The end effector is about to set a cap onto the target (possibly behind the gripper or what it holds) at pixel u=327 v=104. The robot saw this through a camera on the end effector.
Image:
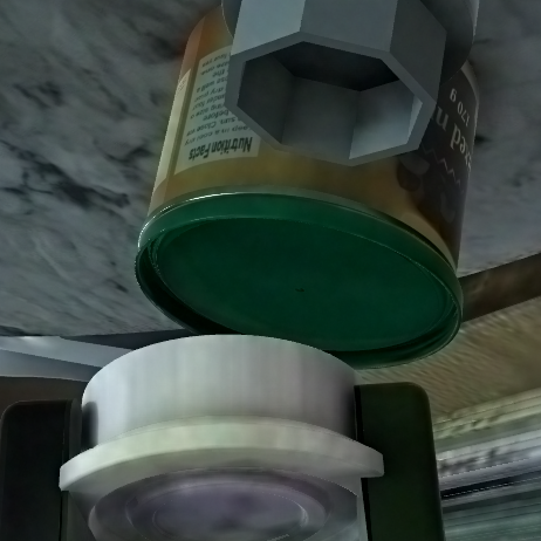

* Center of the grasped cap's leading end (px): (227, 404)
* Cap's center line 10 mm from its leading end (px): (229, 496)
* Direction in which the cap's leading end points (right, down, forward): [-0.06, -0.90, 0.44]
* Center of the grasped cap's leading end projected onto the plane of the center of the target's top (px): (284, 108)

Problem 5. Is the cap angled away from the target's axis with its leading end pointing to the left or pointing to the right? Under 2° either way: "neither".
Left

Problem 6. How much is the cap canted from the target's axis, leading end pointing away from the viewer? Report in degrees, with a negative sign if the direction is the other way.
7.9

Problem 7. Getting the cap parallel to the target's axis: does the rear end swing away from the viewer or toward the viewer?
Away

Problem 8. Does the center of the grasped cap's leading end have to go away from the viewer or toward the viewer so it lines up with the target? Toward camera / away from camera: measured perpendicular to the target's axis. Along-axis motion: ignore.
Toward

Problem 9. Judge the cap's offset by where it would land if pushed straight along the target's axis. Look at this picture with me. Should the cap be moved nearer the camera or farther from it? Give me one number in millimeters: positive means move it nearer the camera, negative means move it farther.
+2.4 mm
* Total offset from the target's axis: 5.0 mm
